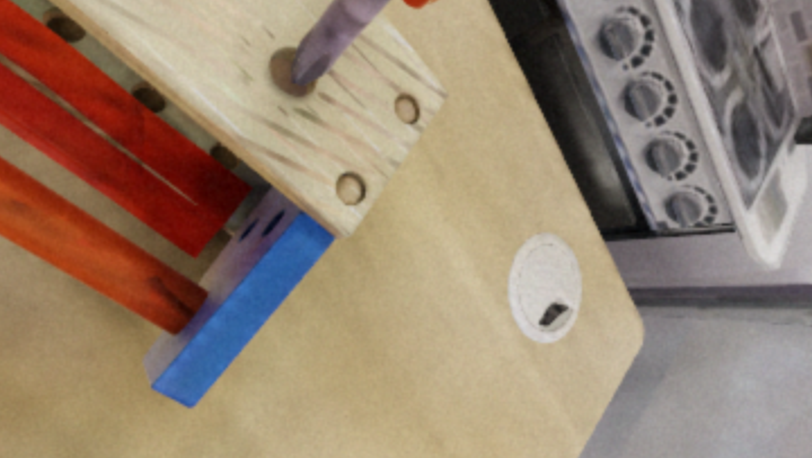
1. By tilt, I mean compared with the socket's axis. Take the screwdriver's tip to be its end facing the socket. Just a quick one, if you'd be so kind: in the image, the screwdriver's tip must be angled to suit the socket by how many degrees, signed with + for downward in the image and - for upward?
-7.0°
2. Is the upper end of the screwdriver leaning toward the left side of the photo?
No
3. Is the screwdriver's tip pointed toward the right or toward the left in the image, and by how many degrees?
Toward the left, 2.9°
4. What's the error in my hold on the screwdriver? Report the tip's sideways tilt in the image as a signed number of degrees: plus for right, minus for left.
-2.9°
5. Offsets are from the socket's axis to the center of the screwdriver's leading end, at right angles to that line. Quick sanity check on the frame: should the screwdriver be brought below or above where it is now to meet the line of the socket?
Above
